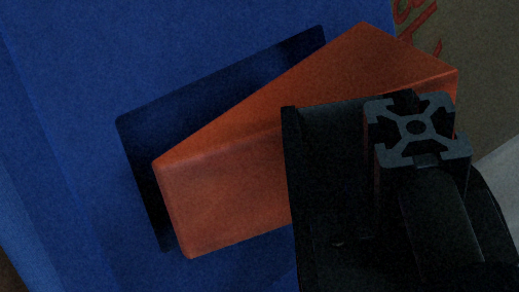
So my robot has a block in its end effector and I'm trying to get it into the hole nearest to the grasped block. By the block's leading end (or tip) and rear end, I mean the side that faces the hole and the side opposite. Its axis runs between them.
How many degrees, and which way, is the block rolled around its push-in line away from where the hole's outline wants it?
10° counterclockwise.
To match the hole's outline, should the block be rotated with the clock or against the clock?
with
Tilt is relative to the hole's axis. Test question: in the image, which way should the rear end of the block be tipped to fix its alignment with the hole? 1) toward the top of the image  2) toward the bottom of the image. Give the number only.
1
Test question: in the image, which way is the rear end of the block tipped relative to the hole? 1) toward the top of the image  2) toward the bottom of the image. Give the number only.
2
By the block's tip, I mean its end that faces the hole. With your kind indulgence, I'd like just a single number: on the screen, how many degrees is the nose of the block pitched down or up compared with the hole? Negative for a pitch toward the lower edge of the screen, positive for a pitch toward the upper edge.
+20°
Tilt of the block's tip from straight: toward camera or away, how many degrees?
Toward, 10°
